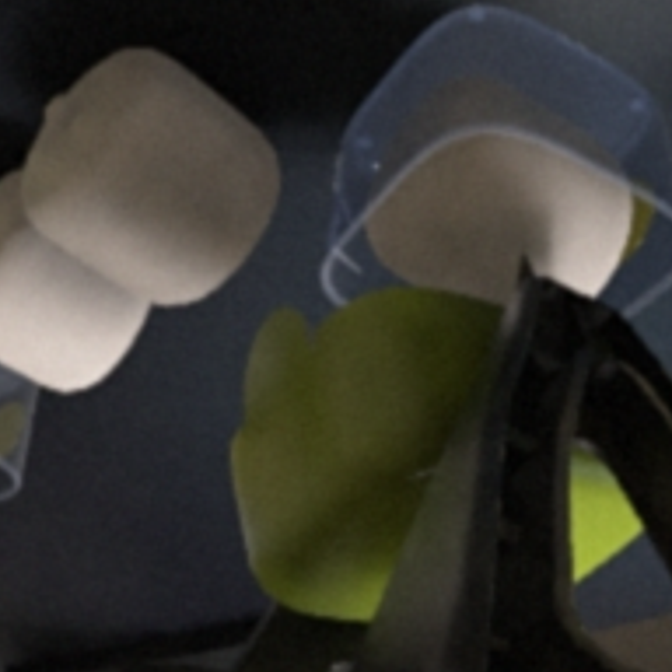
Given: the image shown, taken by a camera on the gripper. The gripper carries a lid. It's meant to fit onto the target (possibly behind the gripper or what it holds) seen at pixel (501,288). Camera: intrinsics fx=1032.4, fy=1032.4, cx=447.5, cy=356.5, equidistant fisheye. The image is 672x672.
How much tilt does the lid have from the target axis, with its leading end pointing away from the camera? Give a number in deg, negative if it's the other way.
2.9

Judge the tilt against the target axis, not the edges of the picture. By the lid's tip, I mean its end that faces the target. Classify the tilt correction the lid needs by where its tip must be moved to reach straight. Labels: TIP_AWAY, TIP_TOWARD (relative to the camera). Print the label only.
TIP_TOWARD

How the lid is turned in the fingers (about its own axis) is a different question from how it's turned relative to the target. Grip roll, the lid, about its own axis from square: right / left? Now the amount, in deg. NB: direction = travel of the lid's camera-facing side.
right, 1.2°

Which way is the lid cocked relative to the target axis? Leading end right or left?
left

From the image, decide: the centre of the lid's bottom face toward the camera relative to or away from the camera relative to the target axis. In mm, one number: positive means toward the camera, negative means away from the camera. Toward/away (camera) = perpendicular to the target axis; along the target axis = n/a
3.3
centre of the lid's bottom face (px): [419, 359]
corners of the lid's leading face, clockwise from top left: [281, 297], [566, 375], [530, 409], [250, 341]
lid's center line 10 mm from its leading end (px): [433, 420]
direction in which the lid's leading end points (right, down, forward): [-0.20, -0.77, 0.60]
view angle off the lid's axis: 52.9°
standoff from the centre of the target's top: 14.4 mm
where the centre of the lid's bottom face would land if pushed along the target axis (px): [420, 275]
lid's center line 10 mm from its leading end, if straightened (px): [418, 424]
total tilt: 12.1°
